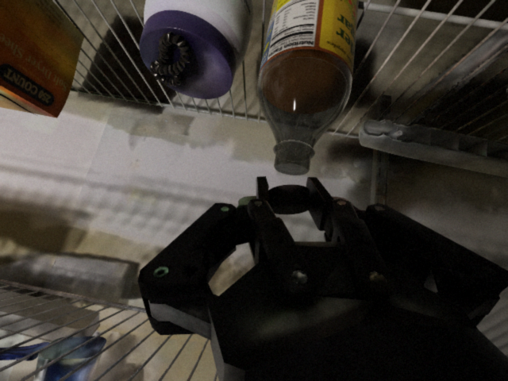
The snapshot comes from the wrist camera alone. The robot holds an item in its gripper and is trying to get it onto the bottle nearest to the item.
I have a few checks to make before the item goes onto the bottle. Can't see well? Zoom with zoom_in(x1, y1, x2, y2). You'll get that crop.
zoom_in(230, 130, 330, 230)
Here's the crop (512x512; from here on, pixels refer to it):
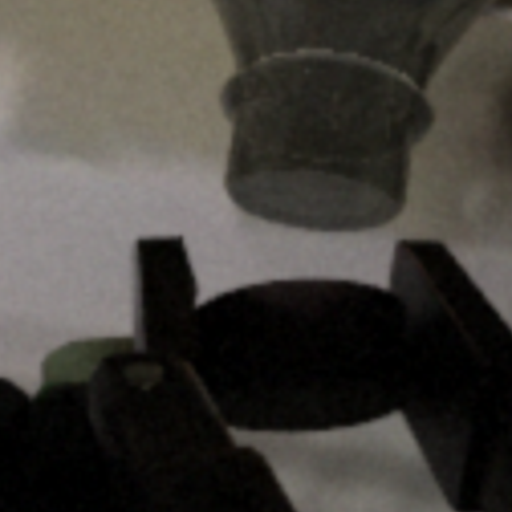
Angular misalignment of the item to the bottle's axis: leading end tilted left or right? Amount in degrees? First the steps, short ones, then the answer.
Leading end at (295, 318)
10 mm back along its center line: (300, 387)
If it were straight, that would be at (284, 388)
The difference has a component of 15.2 px right
At about 7.39 px/mm, that's 15.2 / 7.39 = 2.1 mm
Its rear end leans asin(2.1 / 10) = 12° that way, so its leading end points left
Answer: 12 deg left
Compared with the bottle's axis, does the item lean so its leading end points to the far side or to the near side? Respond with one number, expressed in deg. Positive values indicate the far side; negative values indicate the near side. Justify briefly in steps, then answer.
If it were straight, the item would be seen about 75° from end-on
It's seen about 70° from end-on
Its rear end leans 75 - 70 = 5° to the near side, so its leading end points to the far side
Answer: 5
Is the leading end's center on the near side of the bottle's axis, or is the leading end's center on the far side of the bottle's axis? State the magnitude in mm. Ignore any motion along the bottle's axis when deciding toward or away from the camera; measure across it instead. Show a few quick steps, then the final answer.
Leading end at (295, 318), bottle at (310, 203)
Gap along the axis ≈ 14.4 mm
Pushed straight on, it lands at (310, 222)
Its miss has a component of 18.4 px to the far side
Scale that way ≈ 2.48 px/mm
Offset = 18.4 / 2.48 = 7.4 mm
Answer: 7.4 mm to the far side
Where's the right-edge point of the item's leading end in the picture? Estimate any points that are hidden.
(405, 314)
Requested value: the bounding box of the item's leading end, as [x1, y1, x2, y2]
[187, 277, 405, 353]
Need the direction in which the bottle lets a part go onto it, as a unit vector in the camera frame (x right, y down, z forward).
[0.19, -0.95, 0.24]
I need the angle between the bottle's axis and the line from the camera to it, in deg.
69
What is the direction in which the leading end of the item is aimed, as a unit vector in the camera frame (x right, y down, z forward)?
[-0.01, -0.93, 0.36]
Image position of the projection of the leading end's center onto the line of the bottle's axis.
(294, 304)
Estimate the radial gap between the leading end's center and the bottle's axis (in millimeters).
7.4
